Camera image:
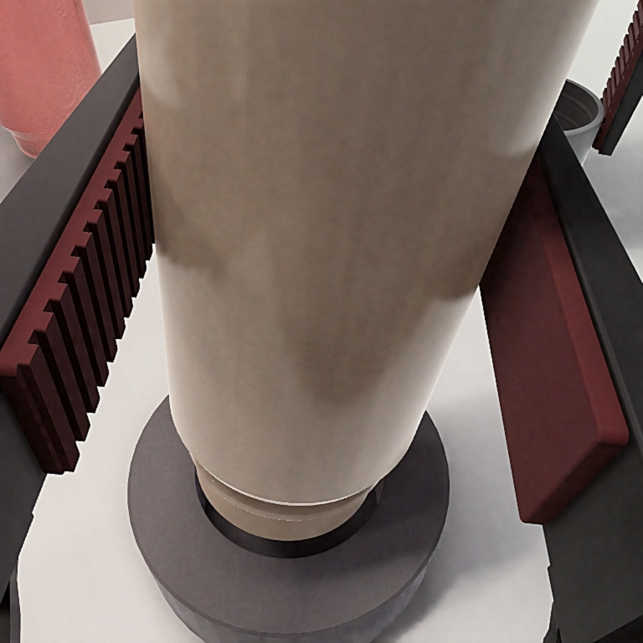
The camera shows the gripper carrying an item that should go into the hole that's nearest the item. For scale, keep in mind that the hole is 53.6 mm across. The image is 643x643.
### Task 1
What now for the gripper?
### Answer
Tilt the item's top 6° to the left, pivoting on its leading end. Shift the item 1.0 mm to the right and 4.0 mm away from the viewer. Then guide it straight in.
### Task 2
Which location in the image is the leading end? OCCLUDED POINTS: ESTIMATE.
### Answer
(286, 455)
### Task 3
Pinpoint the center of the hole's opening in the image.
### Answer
(290, 463)
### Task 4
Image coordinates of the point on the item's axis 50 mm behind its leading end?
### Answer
(306, 325)
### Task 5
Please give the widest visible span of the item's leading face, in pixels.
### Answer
178 px
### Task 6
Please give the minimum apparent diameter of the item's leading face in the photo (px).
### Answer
156 px
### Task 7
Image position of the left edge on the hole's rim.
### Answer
(194, 468)
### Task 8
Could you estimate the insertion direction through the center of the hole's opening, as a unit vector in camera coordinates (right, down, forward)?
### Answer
[-0.02, 0.67, 0.74]
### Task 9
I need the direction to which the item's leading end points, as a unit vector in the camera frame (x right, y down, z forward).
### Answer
[-0.13, 0.69, 0.71]
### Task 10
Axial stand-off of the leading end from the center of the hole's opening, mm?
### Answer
11.9 mm
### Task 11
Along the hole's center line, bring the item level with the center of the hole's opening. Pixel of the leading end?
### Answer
(287, 476)
